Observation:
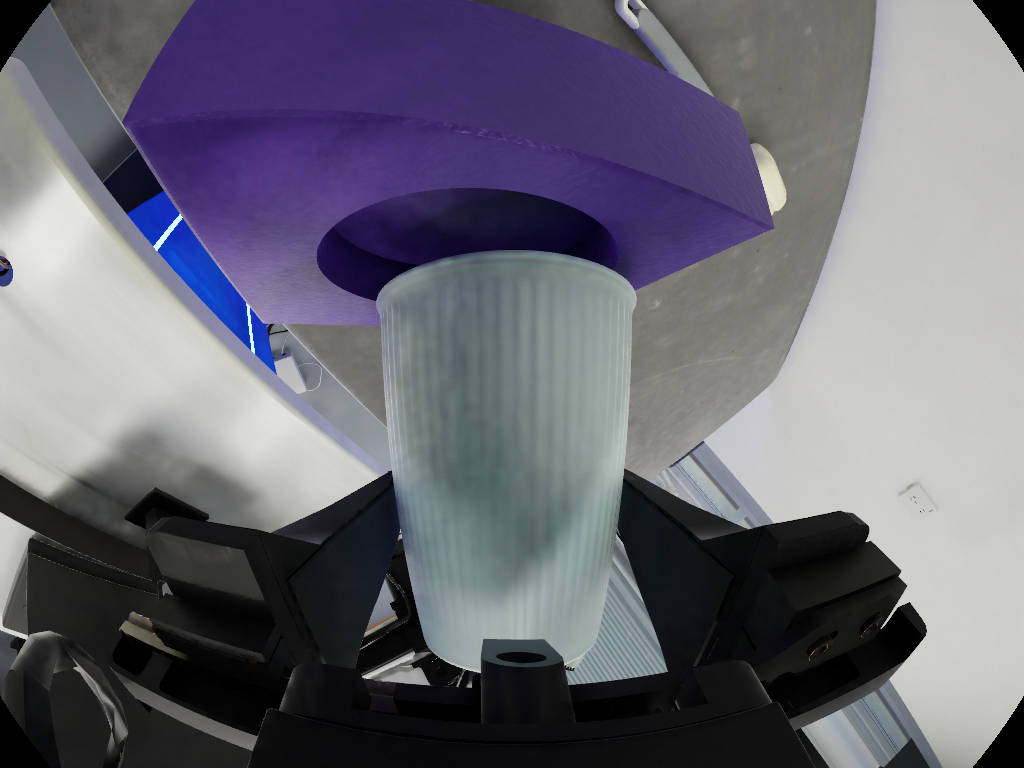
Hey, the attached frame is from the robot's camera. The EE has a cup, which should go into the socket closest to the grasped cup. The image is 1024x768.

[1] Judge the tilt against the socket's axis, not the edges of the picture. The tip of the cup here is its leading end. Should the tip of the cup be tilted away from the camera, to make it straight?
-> No
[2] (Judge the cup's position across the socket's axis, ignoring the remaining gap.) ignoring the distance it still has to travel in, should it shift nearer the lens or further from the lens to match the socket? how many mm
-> nearer the lens, 13 mm
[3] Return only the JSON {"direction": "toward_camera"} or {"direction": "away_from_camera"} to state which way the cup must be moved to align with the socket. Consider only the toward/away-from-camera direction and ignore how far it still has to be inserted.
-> {"direction": "toward_camera"}
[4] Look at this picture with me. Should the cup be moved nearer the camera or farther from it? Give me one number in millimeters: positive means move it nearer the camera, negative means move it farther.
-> +13 mm
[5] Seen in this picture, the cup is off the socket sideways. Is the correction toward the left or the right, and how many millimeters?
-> Toward the left, 12 mm
